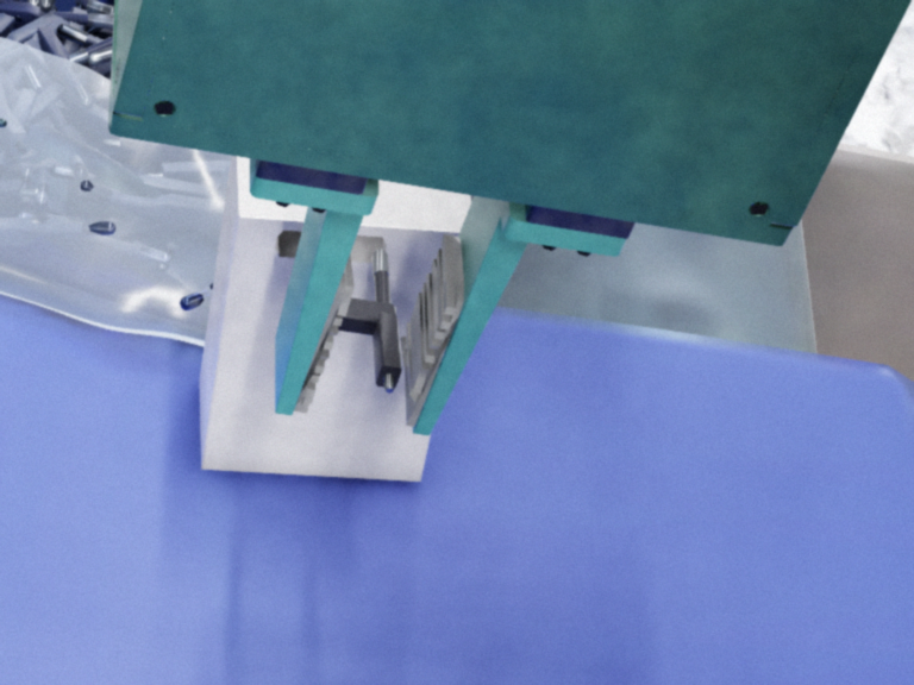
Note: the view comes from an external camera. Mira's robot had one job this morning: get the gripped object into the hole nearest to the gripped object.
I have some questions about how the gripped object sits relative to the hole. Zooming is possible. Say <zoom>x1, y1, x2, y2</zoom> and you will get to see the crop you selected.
<zoom>190, 180, 450, 440</zoom>
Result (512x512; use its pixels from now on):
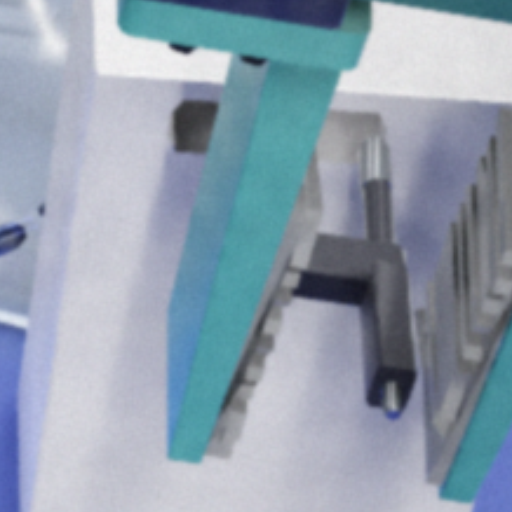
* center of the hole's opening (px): (277,132)
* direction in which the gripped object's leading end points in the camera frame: [-0.07, -0.69, 0.72]
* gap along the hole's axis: 3 mm
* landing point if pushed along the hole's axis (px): (300,116)
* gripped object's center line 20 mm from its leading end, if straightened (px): (309,238)

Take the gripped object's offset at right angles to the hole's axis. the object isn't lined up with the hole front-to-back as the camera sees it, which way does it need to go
back, away from the camera

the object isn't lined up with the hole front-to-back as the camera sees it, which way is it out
forward, toward the camera

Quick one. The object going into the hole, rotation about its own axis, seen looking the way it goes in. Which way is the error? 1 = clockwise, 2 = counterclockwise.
1

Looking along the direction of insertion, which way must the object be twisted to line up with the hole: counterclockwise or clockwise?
counterclockwise
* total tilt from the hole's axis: 1°
